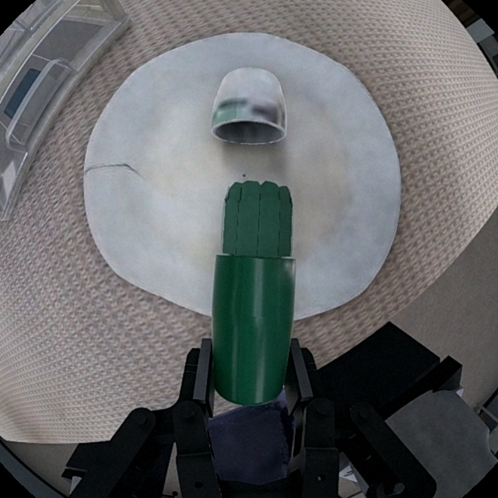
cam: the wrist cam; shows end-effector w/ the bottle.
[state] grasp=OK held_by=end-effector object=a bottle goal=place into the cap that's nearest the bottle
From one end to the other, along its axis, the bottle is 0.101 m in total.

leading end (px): (259, 189)
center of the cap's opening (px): (248, 133)
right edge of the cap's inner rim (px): (282, 135)
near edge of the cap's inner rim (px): (247, 121)
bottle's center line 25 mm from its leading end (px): (256, 242)
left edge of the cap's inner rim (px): (214, 133)
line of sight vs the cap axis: 70 degrees
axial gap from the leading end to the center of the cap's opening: 29.8 mm
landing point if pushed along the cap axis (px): (261, 129)
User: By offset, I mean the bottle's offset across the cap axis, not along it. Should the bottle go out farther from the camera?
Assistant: Yes
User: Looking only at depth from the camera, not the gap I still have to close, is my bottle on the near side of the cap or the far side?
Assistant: It's on the near side.
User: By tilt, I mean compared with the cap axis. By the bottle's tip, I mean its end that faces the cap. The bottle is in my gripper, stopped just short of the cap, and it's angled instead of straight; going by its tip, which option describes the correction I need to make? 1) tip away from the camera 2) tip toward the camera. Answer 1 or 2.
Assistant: 2
